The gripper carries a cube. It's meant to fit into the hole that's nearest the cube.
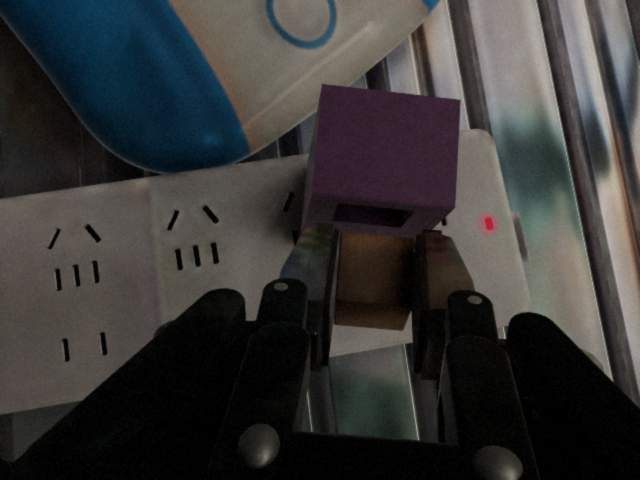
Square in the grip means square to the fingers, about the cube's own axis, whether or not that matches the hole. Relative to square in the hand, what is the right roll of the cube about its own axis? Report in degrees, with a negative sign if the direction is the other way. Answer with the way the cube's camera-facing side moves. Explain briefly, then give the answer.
Across its leading end, its midline runs from (339, 246) to (410, 252)
Square in the fingers, that would run from (339, 247) to (410, 252)
So it's rolled about 2° right
Final answer: +2
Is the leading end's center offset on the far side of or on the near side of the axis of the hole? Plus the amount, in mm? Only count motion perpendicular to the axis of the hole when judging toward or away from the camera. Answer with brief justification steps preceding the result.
Leading end at (375, 249), hole at (370, 216)
Gap along the axis ≈ 10.4 mm
Pushed straight in, it lands at (377, 213)
Its miss has a component of 3.2 px to the near side
Scale that way ≈ 0.88 px/mm
Offset = 3.2 / 0.88 = 3.6 mm
Final answer: 3.6 mm to the near side
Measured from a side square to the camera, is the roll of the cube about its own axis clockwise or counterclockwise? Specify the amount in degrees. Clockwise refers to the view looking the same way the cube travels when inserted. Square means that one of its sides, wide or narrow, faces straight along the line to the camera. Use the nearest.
3 degrees clockwise
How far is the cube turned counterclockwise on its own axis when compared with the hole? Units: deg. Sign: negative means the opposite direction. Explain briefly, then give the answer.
Across its leading end, its midline runs from (339, 246) to (410, 252)
Matched to the hole, that would run from (340, 245) to (410, 254)
So it's rolled about 5° counterclockwise
Final answer: +5
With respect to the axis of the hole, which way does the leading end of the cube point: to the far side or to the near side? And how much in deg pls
13 degrees to the far side
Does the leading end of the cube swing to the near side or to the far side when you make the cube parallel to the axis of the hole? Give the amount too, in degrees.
13 degrees to the near side
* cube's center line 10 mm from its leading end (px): (373, 283)
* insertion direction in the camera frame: [0.09, -0.97, 0.21]
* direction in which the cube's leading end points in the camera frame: [0.09, -0.90, 0.43]
